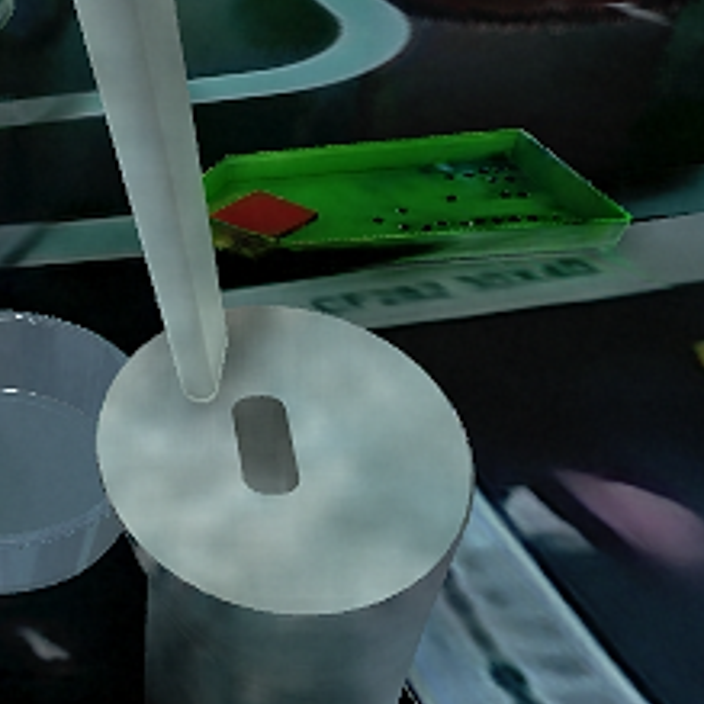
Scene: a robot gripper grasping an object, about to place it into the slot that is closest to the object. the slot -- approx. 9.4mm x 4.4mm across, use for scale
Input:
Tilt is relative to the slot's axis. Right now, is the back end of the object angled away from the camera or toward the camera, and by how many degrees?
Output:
Toward the camera, 2.8 degrees
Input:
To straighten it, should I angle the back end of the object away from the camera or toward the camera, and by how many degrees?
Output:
Away from the camera, 2.8 degrees
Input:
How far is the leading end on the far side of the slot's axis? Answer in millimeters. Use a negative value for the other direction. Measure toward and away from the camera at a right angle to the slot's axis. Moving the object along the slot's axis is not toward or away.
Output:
8.2
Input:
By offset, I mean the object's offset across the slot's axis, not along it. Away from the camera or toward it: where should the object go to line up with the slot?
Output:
Toward it
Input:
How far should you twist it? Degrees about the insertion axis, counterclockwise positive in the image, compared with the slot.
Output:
+17.1
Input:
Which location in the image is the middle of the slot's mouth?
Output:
(264, 443)
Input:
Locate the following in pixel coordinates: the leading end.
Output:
(205, 364)
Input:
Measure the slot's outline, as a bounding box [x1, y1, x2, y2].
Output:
[232, 395, 299, 494]
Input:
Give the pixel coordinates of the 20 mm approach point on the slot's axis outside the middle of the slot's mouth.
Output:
(252, 335)
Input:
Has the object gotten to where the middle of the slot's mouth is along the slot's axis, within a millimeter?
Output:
Yes
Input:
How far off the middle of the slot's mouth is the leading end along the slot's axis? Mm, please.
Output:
0.4 mm
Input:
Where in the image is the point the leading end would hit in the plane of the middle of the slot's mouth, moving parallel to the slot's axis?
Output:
(205, 366)
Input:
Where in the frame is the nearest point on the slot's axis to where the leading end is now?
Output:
(264, 441)
